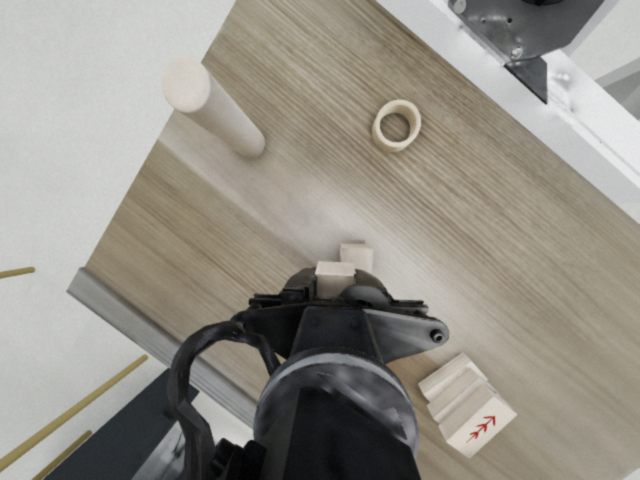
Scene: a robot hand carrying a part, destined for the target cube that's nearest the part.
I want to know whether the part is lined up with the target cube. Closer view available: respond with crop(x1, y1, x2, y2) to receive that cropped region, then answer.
crop(280, 220, 400, 340)
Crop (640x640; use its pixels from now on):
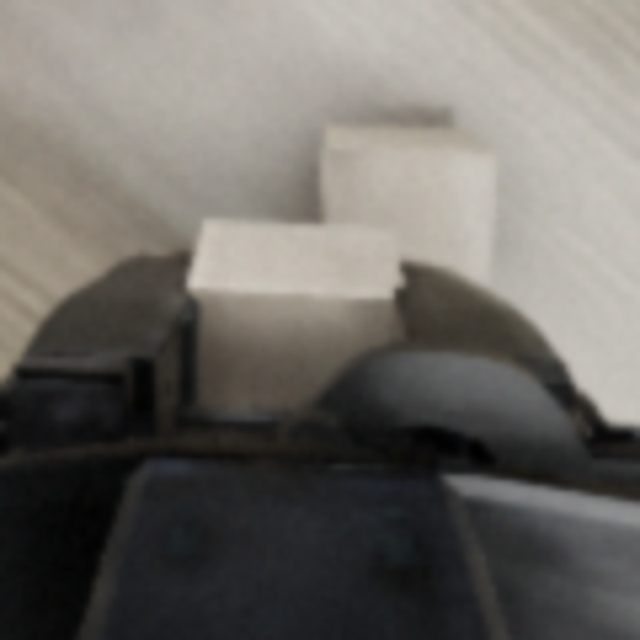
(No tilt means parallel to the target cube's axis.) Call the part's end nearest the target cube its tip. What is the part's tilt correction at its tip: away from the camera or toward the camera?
The tip needs 4° away from the camera.
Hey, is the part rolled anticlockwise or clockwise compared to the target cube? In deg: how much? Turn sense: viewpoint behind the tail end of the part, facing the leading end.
0°
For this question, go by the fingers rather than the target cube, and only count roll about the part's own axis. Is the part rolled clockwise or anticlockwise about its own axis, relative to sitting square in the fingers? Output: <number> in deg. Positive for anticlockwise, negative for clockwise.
-1
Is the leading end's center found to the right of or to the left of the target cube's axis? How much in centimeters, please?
2.14 cm left
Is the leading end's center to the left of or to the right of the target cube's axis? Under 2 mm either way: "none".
left
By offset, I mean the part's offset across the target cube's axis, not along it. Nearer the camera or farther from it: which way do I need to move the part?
Nearer the camera.
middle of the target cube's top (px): [409, 232]
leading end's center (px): [293, 309]
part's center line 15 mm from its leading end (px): [292, 351]
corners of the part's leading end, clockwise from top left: [203, 219], [389, 226], [380, 398], [200, 389]
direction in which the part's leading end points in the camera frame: [0.08, -0.20, 0.98]
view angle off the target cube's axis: 15°
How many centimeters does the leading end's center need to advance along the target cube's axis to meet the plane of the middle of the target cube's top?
Unclear from this far: probably 0.60 to 2.60 cm. A closer look would settle it.
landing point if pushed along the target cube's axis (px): [292, 277]
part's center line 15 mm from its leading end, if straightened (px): [293, 343]
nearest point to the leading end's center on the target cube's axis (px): [423, 260]
